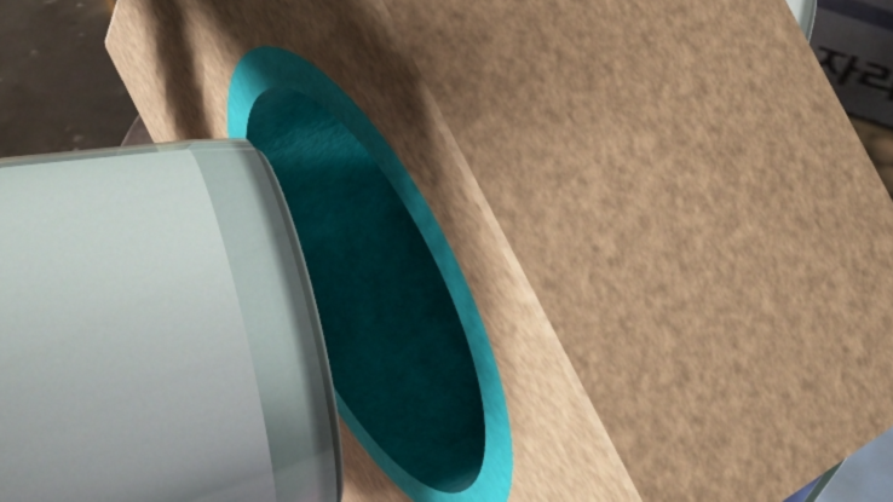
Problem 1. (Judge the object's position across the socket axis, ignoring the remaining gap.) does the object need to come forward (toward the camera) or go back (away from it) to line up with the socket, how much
back, 6 mm
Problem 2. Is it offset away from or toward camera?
Toward
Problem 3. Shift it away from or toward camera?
Away
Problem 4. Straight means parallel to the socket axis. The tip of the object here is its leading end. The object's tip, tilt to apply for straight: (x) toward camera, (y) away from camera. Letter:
y
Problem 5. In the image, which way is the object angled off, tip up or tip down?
Tip down
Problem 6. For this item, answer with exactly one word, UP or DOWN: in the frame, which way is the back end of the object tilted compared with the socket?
UP
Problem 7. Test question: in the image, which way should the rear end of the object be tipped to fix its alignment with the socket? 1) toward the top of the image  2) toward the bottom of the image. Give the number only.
2
